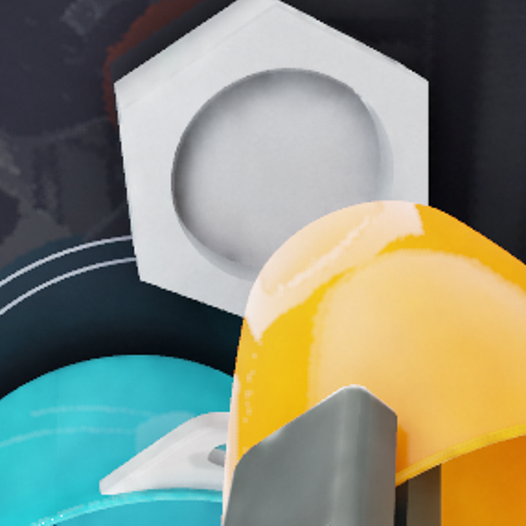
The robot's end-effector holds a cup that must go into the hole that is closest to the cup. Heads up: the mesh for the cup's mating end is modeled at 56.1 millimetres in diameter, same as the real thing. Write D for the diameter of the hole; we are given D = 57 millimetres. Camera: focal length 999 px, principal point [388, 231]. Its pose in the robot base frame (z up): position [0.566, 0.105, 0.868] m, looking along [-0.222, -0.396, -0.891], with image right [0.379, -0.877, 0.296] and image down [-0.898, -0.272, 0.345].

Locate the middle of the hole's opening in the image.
[286, 180]

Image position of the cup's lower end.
[371, 311]

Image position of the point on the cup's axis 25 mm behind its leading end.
[407, 391]

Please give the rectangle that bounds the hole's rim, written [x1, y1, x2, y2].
[171, 68, 393, 284]

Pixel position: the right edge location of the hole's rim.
[393, 170]

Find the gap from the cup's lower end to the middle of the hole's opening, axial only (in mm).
65

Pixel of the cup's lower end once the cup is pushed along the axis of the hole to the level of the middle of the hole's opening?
[299, 205]

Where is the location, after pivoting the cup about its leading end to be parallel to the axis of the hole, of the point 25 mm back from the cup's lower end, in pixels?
[411, 370]

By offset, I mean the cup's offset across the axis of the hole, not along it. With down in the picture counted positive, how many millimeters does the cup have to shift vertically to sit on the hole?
-7 mm

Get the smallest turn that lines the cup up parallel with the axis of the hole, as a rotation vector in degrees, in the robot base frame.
[-2, 9, 0]

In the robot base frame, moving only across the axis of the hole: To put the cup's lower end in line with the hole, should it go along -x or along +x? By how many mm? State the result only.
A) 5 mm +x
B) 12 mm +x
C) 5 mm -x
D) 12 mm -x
A

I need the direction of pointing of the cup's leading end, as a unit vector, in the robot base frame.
[0.16, 0.04, -0.99]

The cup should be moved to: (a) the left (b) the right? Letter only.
a

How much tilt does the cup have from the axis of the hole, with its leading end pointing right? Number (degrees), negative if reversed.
1

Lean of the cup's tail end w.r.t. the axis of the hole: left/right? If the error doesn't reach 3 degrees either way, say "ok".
ok

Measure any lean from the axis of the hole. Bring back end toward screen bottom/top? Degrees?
Toward screen top, 10°

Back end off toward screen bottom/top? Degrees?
Toward screen bottom, 10°
